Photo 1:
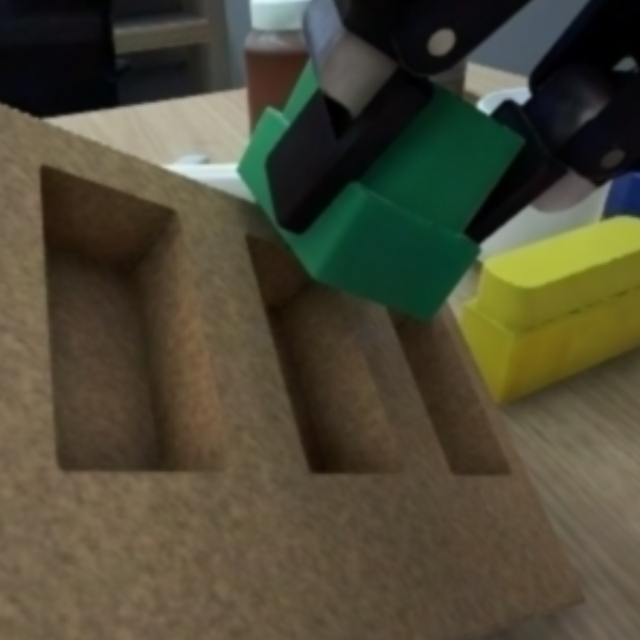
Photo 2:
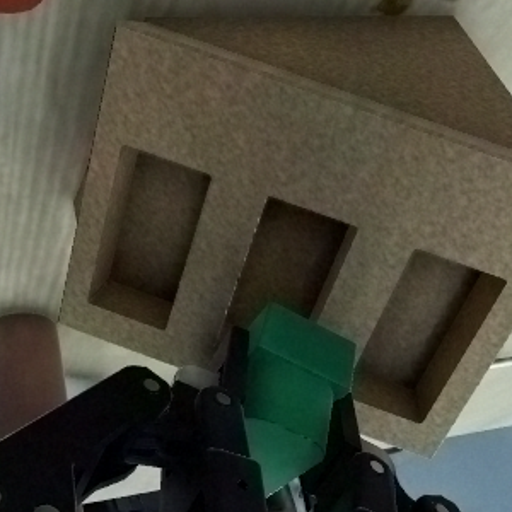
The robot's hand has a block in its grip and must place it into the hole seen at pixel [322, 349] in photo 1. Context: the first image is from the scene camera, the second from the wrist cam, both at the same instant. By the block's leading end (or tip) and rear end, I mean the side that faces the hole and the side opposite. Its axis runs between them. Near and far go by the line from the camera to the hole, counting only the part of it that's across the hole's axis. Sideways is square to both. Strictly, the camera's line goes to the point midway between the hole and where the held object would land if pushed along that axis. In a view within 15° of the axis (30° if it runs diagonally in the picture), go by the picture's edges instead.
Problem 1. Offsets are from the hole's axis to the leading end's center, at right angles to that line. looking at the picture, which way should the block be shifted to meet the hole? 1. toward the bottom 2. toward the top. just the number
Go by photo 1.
1
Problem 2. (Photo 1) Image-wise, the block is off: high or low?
High
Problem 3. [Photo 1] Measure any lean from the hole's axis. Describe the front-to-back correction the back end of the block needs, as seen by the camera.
Leaning toward the camera
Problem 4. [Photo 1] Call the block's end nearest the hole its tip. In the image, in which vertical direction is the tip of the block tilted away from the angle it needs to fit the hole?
Down
